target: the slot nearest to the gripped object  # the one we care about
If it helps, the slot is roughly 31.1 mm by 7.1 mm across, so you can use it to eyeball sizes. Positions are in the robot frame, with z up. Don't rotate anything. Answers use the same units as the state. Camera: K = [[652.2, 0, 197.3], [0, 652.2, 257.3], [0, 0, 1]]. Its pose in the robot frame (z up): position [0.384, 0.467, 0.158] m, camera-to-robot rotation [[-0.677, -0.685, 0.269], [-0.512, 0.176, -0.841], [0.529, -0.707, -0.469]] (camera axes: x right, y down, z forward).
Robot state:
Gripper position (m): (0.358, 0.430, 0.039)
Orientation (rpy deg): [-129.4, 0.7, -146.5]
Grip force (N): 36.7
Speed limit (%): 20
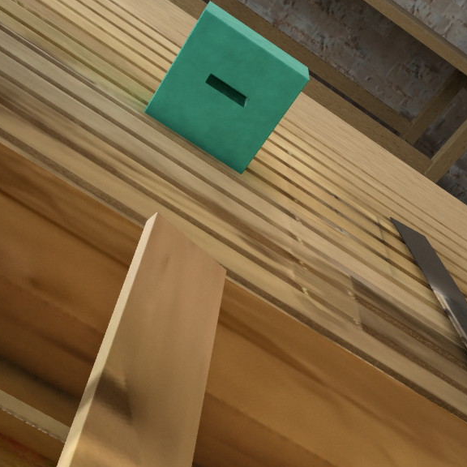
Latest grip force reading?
36.7 N
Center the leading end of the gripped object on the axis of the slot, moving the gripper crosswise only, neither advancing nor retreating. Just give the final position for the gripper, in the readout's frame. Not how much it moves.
(0.353, 0.427, 0.021)
